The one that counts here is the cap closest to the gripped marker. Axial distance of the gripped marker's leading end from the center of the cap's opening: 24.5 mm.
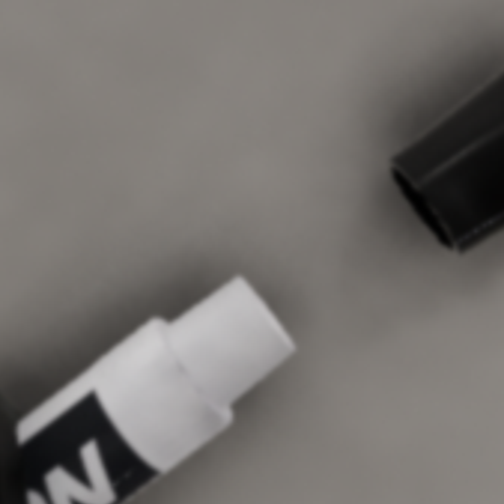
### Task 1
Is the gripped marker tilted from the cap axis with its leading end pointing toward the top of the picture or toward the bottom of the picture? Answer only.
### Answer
Up
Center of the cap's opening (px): [421, 208]
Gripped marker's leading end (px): [266, 312]
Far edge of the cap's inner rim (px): [416, 211]
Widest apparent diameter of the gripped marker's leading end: 95 px
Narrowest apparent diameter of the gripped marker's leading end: 7 px
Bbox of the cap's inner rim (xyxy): [391, 167, 453, 249]
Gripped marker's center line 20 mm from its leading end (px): [147, 403]
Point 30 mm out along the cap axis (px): [232, 333]
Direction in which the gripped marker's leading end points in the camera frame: [0.78, -0.62, -0.11]
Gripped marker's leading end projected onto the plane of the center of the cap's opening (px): [425, 207]
